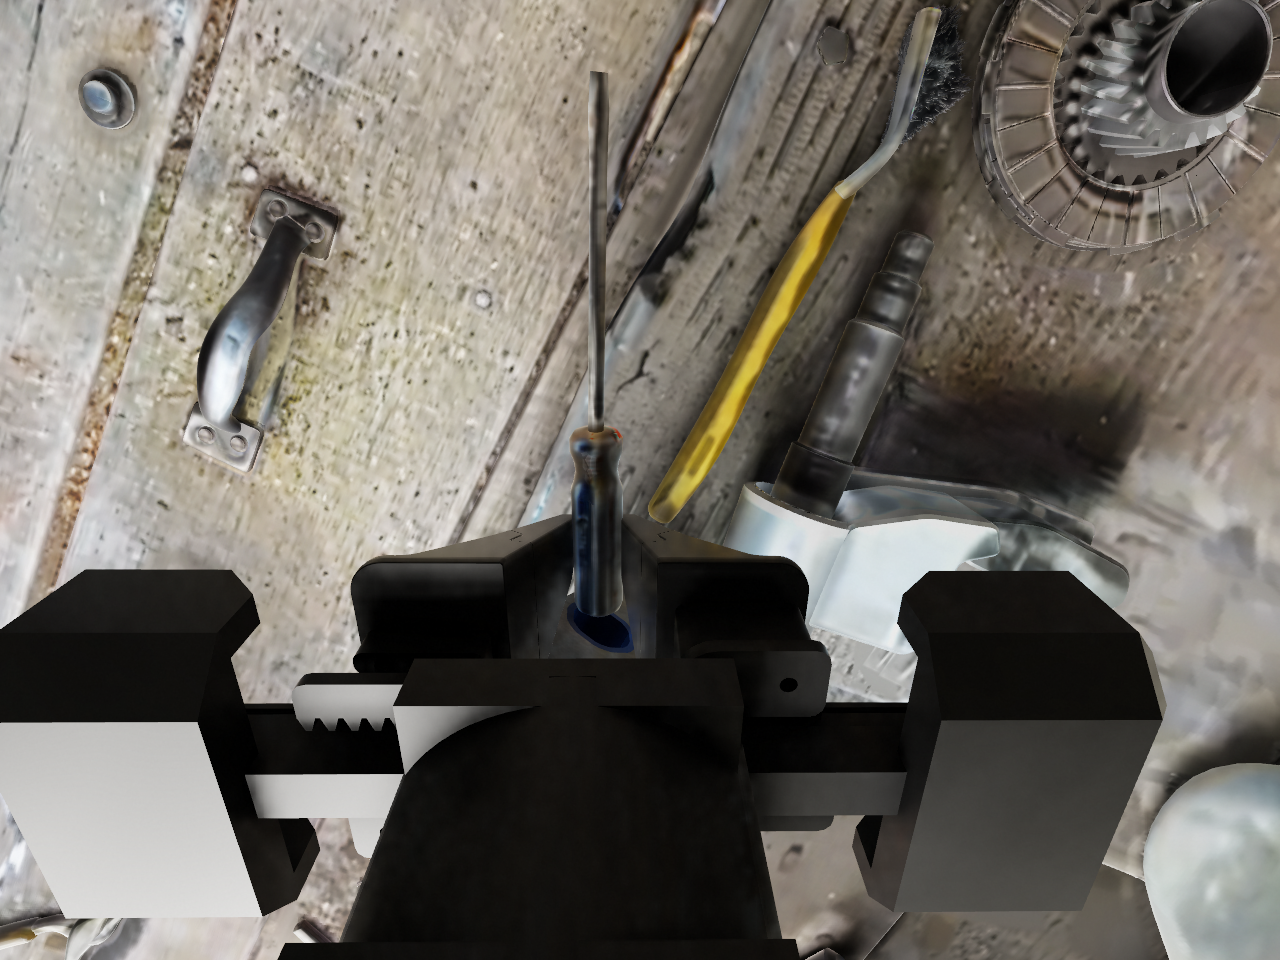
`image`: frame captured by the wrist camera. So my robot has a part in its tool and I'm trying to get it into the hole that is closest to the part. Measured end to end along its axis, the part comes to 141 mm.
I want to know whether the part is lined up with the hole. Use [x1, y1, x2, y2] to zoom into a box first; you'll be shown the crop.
[490, 420, 760, 690]
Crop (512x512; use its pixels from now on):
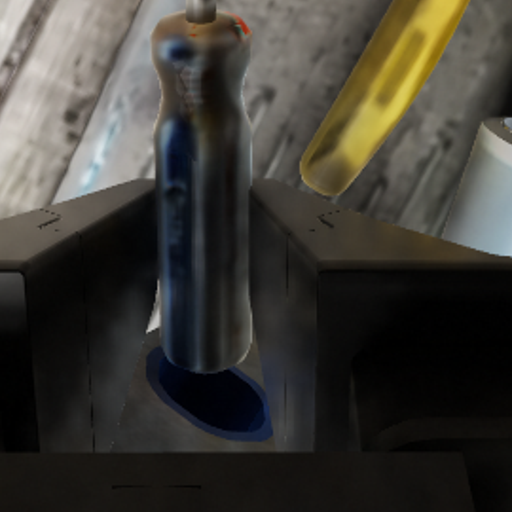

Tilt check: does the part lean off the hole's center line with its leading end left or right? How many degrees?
25° right

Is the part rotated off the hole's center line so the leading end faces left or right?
Right

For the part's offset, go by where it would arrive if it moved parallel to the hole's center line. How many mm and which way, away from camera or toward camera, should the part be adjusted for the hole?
1 mm away from the camera.

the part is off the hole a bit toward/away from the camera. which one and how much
toward, 1 mm

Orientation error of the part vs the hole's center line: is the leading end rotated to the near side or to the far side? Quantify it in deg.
11° to the far side

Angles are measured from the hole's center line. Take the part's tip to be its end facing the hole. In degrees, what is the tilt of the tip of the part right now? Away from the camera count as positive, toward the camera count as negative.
+11°

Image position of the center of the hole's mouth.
x=212, y=391

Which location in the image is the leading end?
x=206, y=359

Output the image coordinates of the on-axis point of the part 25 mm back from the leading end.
x=205, y=218

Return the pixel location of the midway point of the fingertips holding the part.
x=211, y=200

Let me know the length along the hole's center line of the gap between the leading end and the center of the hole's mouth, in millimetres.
5

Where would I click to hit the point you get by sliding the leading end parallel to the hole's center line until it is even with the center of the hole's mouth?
x=192, y=384

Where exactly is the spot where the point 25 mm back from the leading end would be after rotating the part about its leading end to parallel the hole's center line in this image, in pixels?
x=278, y=229
